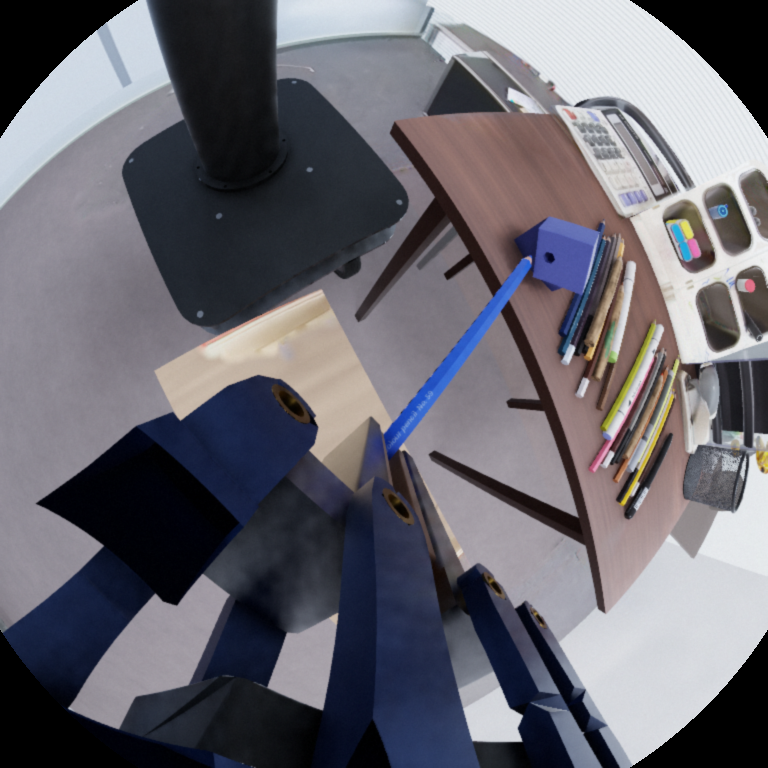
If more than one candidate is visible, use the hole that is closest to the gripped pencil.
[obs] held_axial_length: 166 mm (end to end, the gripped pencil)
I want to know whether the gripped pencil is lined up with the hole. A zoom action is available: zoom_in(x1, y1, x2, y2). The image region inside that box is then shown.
zoom_in(480, 200, 580, 300)
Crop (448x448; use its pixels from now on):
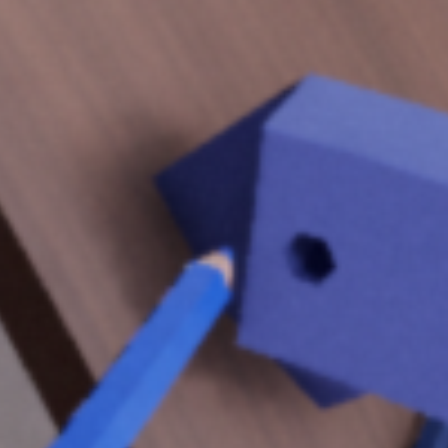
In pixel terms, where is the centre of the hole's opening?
(309, 259)
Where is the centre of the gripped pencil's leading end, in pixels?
(228, 252)
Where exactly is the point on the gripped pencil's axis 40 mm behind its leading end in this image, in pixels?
(133, 385)
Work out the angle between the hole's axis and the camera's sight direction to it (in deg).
29°
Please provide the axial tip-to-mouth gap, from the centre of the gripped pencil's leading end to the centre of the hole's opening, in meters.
0.0183 m
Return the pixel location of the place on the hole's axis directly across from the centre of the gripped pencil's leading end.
(273, 310)
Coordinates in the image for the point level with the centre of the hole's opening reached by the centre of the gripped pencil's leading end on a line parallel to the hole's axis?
(267, 203)
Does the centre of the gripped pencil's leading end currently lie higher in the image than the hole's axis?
Yes
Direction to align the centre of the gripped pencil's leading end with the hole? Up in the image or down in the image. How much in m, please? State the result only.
Down, 0.0050 m
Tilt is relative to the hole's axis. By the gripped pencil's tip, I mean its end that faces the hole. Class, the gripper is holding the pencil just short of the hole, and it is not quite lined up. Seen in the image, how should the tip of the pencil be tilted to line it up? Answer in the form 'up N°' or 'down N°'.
up 2°
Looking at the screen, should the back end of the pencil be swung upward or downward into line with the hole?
downward
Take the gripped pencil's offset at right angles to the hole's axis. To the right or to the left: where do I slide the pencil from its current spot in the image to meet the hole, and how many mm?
To the right, 8.6 mm
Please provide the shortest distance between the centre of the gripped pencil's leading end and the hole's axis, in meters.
0.0099 m
